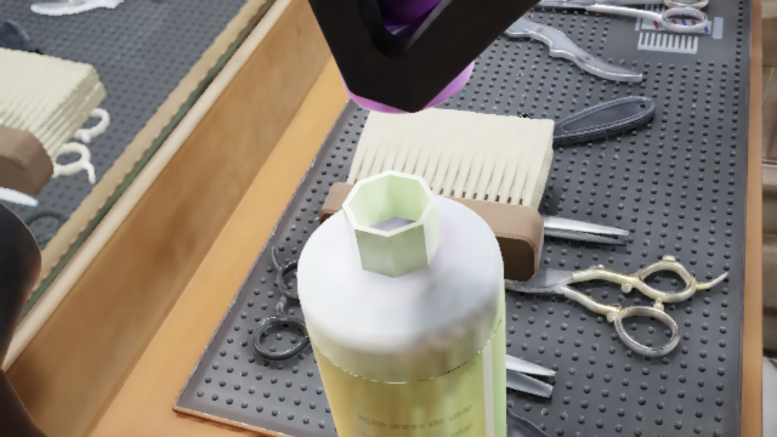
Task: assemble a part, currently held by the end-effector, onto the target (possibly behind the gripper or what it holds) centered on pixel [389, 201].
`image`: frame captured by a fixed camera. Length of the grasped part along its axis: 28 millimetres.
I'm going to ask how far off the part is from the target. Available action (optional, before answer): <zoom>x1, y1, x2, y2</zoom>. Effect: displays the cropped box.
<zoom>250, 0, 650, 400</zoom>
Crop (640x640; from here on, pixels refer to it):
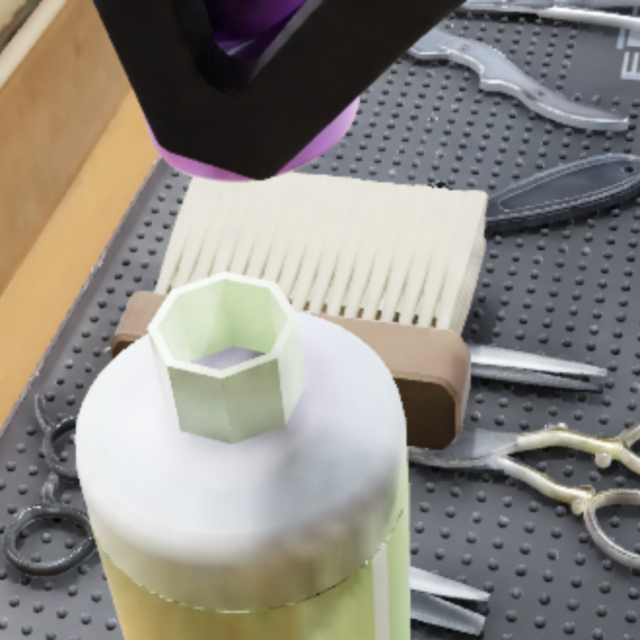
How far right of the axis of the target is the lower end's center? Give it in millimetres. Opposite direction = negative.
8.0
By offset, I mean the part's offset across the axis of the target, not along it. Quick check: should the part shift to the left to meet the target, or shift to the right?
It should shift to the left.
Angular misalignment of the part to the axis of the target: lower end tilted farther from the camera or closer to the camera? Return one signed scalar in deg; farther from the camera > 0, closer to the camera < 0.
3
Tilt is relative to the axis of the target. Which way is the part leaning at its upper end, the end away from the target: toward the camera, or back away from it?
Toward the camera
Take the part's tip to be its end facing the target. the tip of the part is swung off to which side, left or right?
right
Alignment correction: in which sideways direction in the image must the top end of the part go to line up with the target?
Right
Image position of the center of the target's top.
[222, 322]
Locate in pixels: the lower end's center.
[254, 115]
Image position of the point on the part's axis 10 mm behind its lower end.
[240, 51]
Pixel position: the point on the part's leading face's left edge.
[151, 137]
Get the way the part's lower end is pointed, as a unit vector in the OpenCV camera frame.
[0.20, 0.66, 0.73]
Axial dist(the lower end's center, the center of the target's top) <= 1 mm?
No
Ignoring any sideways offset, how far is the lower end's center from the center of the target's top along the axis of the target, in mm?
34.4 mm
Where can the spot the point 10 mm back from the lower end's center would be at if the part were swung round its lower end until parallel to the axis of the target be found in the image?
[247, 48]
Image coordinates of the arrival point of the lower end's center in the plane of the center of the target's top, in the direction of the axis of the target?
[275, 308]
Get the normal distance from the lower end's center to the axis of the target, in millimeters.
8.2
